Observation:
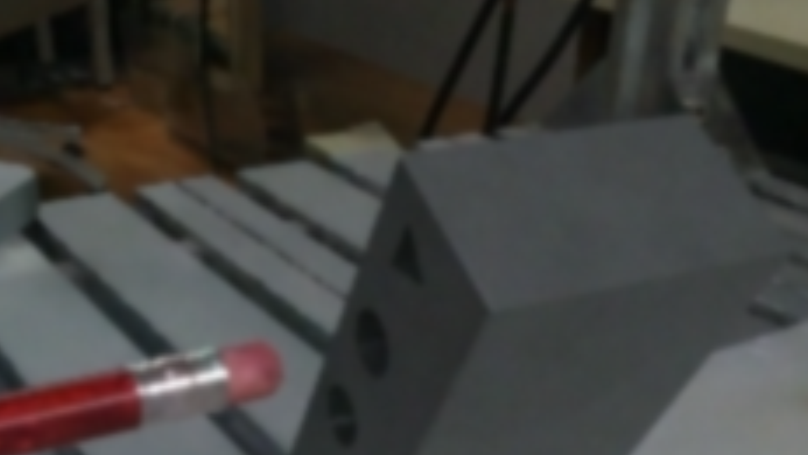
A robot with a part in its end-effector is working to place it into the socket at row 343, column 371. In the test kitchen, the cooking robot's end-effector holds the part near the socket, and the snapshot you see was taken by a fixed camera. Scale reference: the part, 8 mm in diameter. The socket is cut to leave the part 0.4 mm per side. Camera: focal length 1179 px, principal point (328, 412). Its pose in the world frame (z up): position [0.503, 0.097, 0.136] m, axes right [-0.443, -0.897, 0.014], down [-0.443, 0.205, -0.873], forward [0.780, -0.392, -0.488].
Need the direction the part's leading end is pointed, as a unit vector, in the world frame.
[0.11, -0.99, -0.04]
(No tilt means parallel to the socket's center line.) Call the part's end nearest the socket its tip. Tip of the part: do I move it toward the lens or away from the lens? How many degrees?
Toward the lens, 6.8°
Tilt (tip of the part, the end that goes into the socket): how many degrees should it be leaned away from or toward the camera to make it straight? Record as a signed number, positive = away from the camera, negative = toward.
-6.8°
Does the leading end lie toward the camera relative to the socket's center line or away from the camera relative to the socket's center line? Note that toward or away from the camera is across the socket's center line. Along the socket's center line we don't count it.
away
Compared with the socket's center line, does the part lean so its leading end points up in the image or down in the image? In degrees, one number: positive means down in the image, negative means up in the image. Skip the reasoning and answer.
-0.9
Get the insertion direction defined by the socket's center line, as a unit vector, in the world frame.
[0.00, -1.00, 0.00]
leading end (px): (271, 366)
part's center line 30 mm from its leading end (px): (41, 418)
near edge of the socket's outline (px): (387, 340)
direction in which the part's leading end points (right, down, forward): [0.84, -0.21, 0.50]
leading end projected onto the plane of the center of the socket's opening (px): (347, 350)
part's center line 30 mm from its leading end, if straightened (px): (33, 416)
